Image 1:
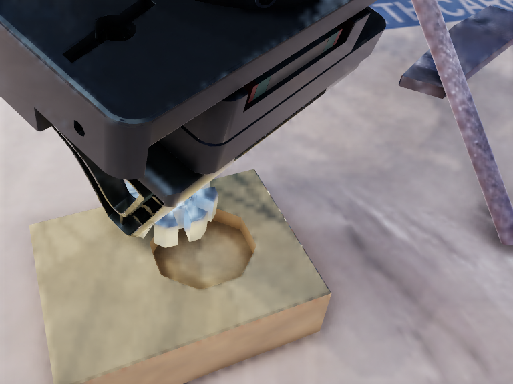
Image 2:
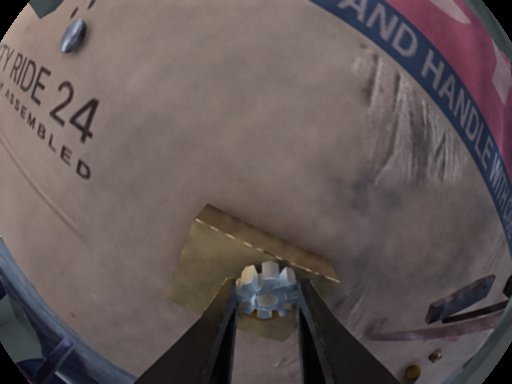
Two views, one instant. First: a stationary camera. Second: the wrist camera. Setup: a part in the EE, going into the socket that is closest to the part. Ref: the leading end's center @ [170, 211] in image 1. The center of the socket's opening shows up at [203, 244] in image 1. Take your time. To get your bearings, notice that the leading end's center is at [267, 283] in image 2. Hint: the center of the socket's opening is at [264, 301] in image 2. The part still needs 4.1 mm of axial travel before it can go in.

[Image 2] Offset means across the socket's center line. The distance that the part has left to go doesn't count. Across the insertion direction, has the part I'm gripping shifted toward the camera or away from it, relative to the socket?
It has shifted toward the camera.
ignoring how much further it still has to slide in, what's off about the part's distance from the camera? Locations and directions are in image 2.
it's too close
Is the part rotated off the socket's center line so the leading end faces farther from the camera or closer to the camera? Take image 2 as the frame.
closer
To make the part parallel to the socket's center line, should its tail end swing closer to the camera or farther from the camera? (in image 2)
closer
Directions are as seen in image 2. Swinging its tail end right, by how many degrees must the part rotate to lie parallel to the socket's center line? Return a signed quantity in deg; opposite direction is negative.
-0.1
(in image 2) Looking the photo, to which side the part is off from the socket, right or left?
Right
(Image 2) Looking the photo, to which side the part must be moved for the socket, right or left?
Left
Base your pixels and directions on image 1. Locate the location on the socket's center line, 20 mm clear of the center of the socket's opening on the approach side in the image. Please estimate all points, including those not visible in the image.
[202, 206]
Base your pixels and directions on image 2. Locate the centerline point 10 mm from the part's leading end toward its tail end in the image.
[267, 298]
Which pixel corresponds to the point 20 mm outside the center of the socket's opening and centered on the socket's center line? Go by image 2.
[265, 326]
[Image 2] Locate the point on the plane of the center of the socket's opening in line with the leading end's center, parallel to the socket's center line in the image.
[266, 279]
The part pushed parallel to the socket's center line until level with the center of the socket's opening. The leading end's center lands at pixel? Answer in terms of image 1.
[171, 218]
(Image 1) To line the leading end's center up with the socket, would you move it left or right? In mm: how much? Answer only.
right, 11.1 mm
